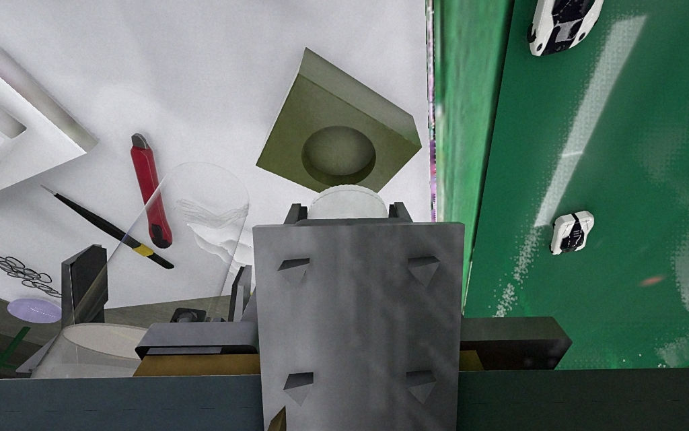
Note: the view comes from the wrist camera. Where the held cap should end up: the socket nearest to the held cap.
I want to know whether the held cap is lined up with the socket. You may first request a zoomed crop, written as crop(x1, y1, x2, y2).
crop(250, 60, 450, 260)
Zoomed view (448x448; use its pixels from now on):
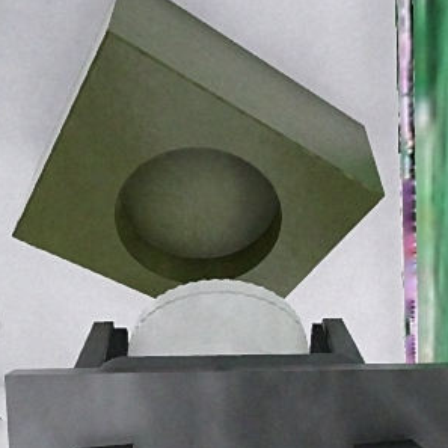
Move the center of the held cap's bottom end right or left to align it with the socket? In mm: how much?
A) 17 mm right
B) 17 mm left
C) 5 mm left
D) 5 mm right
C
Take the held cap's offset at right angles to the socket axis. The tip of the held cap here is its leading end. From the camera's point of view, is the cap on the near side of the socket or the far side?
The far side.
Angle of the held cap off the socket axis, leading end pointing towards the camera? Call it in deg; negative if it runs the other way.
-1
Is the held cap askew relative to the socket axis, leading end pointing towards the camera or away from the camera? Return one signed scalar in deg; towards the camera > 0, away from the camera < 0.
-1
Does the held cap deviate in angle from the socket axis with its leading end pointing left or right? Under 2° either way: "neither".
neither
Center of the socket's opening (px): (198, 222)
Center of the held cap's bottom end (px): (218, 344)
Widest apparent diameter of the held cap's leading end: 174 px
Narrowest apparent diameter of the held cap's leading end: 119 px
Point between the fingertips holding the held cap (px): (218, 369)
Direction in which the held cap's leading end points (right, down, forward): [-0.01, -0.74, 0.67]
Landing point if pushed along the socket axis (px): (218, 239)
